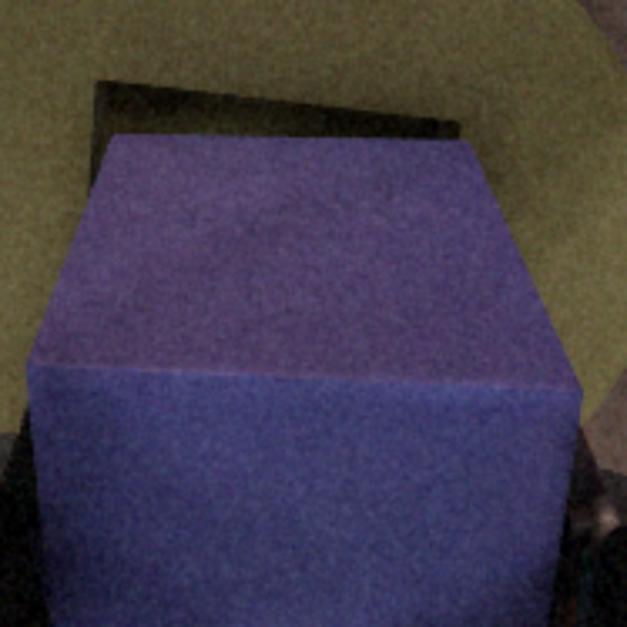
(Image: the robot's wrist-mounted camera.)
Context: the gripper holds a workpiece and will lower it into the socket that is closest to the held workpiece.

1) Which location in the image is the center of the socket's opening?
(254, 259)
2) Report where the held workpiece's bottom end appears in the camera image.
(285, 287)
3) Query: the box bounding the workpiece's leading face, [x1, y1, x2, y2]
[112, 131, 470, 431]
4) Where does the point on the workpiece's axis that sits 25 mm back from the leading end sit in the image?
(286, 382)
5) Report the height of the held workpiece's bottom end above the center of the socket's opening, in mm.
8.9
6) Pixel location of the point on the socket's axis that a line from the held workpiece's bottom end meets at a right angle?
(254, 286)
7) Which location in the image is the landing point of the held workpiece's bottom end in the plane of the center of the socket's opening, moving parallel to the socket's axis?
(284, 260)
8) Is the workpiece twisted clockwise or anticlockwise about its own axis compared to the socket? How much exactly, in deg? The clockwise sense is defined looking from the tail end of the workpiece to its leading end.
7° anticlockwise
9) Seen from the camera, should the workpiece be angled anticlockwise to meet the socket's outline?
No
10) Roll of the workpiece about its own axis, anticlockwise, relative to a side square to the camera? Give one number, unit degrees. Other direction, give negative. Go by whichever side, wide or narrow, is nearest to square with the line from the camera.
-2
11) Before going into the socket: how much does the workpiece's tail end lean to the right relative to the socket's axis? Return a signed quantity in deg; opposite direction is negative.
0
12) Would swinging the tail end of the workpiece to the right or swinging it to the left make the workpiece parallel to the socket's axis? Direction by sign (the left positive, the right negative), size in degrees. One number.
0
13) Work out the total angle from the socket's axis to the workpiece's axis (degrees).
0
